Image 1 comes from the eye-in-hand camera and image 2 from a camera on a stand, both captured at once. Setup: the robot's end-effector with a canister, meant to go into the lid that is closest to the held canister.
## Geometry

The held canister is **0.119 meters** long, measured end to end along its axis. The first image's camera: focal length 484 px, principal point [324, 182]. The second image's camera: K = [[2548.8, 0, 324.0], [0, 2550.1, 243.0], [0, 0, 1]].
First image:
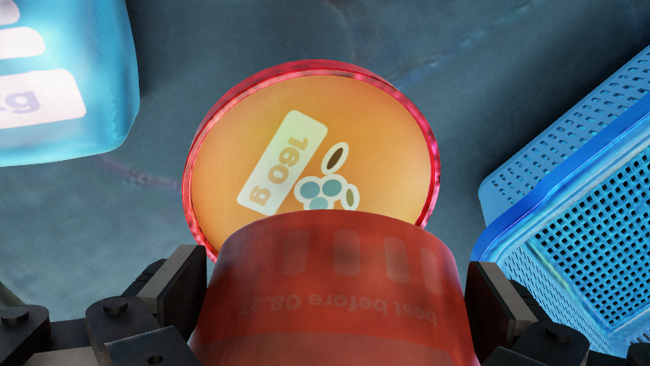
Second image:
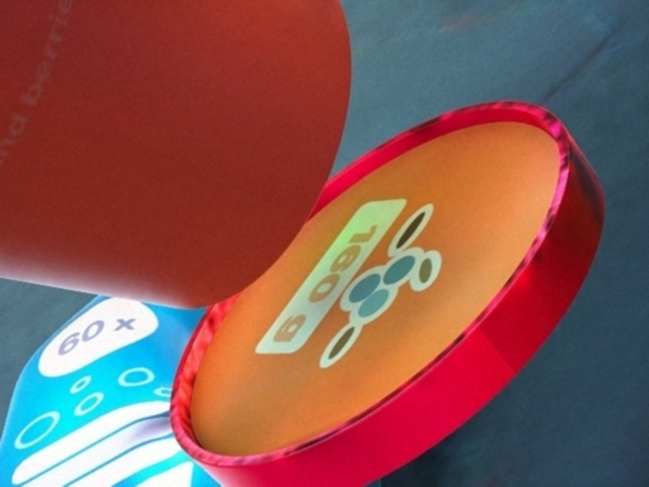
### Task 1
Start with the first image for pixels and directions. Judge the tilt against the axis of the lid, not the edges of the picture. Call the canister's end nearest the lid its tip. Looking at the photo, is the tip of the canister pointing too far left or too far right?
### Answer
It's pointing too far right.
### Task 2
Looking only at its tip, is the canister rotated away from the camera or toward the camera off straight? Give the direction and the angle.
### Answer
Toward the camera, 23°
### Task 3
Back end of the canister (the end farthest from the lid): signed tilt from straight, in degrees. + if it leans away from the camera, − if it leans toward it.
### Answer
23°
